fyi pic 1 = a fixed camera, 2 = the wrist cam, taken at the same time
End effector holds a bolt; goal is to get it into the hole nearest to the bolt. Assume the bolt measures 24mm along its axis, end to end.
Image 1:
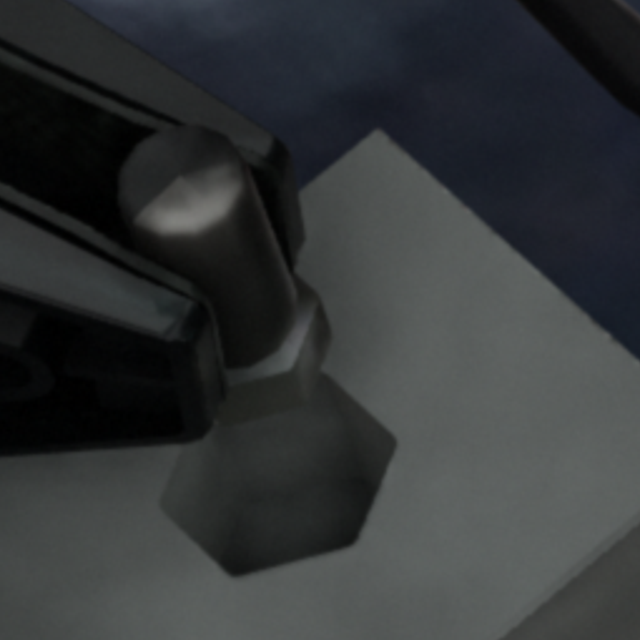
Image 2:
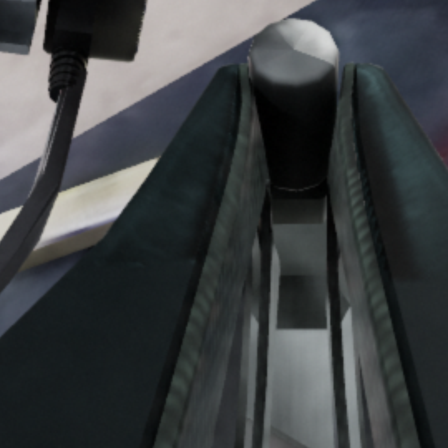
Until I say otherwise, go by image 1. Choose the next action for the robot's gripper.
It's lined up and straight, so guide it straight in.
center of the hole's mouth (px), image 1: [277, 473]
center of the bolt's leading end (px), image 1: [254, 364]
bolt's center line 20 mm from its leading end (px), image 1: [189, 209]
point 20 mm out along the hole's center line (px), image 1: [219, 320]
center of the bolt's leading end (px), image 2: [295, 189]
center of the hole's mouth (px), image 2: [297, 270]
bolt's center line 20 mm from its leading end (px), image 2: [295, 75]
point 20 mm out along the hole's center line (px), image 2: [294, 174]
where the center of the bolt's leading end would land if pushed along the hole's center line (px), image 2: [297, 259]
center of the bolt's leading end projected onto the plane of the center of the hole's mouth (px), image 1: [297, 477]
